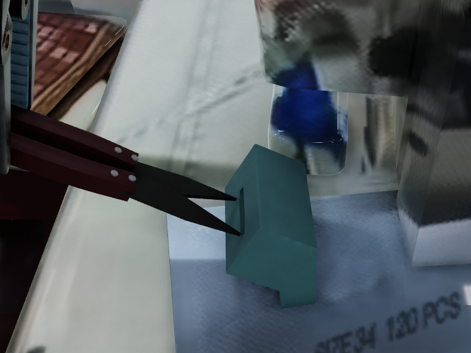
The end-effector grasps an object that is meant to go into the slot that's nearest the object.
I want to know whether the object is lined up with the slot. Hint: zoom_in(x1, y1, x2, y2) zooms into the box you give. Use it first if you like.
zoom_in(20, 60, 280, 320)
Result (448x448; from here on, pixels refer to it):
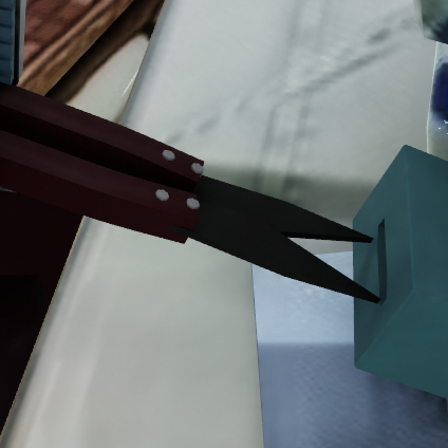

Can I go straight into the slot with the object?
No. Turn the object 7° clockwise, as seen from its back end. Shift the object 2.4 mm up in the image and 1.4 mm closer to the camera. Then guide it straight in.

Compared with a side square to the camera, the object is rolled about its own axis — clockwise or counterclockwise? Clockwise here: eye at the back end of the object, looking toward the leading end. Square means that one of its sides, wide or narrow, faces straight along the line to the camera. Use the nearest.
clockwise
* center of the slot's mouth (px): [382, 261]
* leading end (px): [375, 270]
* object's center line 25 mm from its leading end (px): [273, 233]
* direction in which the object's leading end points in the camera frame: [0.89, 0.34, 0.31]
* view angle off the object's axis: 71°

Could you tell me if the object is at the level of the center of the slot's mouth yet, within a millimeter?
yes
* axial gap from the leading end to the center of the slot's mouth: 0.2 mm
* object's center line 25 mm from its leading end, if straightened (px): [273, 233]
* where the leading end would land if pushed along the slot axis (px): [376, 270]
